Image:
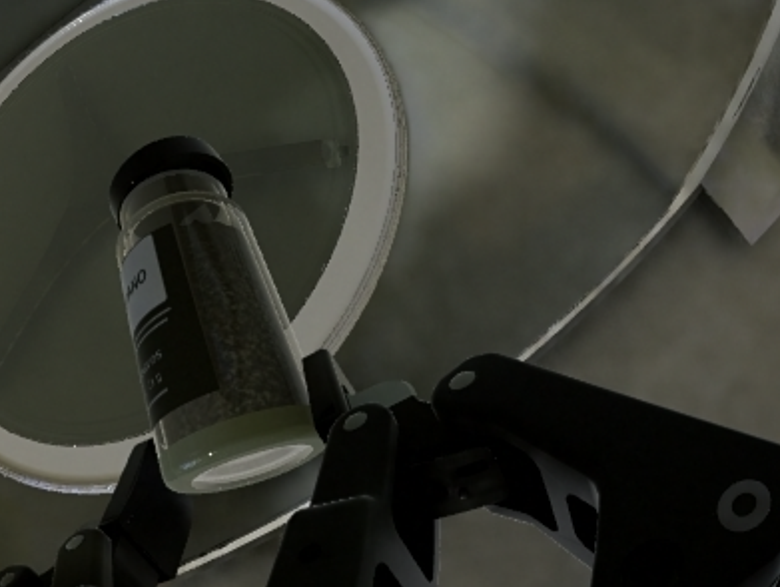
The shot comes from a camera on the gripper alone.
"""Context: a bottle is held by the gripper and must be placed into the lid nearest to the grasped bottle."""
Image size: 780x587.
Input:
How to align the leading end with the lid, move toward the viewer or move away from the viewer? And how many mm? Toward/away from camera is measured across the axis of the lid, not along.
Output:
4 mm away
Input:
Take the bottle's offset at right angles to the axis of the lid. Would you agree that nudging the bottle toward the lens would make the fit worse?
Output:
Yes
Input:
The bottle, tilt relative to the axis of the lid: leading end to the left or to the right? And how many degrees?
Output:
10.6 deg right
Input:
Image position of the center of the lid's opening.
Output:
x=177, y=205
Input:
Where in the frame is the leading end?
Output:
x=174, y=211
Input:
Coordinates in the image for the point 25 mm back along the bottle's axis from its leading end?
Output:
x=190, y=267
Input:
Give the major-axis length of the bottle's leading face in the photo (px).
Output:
109
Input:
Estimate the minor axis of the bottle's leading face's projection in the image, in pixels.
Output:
75
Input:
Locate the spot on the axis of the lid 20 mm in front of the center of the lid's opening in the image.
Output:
x=201, y=243
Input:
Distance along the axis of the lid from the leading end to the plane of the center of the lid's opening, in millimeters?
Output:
6 mm
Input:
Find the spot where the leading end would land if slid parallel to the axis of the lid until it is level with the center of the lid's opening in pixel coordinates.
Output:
x=168, y=200
